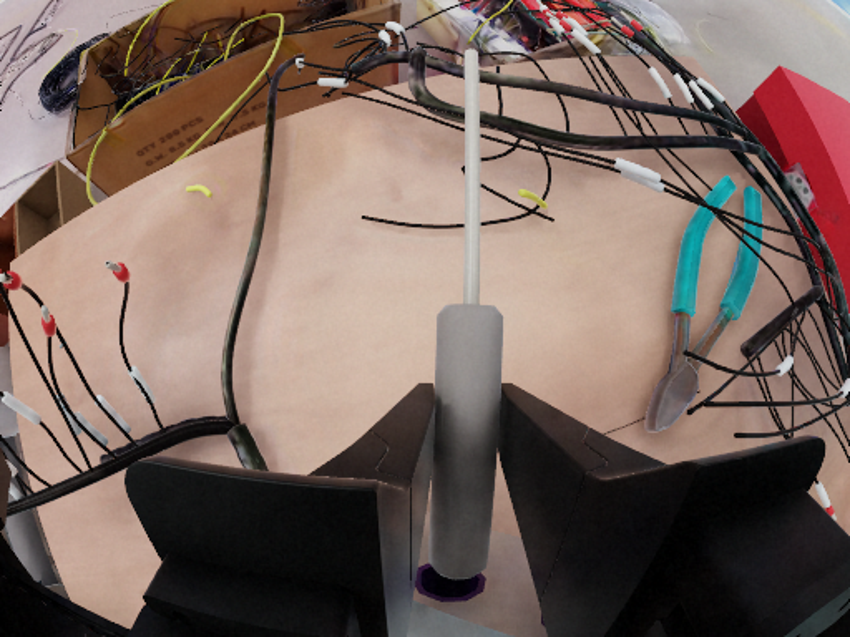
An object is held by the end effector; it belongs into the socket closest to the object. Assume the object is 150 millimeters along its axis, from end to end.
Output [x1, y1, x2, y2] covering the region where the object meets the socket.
[310, 320, 600, 610]
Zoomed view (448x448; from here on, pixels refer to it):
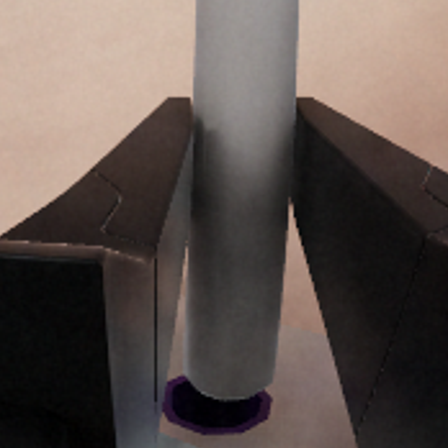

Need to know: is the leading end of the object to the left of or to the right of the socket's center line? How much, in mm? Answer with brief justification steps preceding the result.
Leading end at (228, 381), socket at (214, 400)
Gap along the axis ≈ 6.5 mm
Pushed straight in, it lands at (225, 408)
Its miss has a component of 11.7 px right
Scale that way ≈ 5.34 px/mm
Offset = 11.7 / 5.34 = 2.2 mm
Answer: 2.2 mm right

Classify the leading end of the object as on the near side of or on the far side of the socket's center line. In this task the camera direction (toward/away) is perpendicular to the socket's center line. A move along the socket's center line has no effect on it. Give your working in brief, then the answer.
Leading end at (228, 381), socket at (214, 400)
Gap along the axis ≈ 6.5 mm
Pushed straight in, it lands at (225, 408)
Its miss has a component of 6.5 px to the near side
Scale that way ≈ 2.98 px/mm
Offset = 6.5 / 2.98 = 2.2 mm
Answer: Near side

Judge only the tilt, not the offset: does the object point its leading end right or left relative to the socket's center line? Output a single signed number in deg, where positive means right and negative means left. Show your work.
Leading end at (228, 381)
50 mm back along its center line: (244, 121)
If it were straight, that would be at (252, 122)
The difference has a component of 8.3 px left
At about 6.19 px/mm, that's 8.3 / 6.19 = 1.3 mm
Its rear end leans asin(1.3 / 50) = 1° that way, so its leading end points right
Answer: 1

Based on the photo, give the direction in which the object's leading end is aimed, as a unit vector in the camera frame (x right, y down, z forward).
[-0.03, 1.00, -0.02]

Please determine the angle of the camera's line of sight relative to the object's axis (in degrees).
56
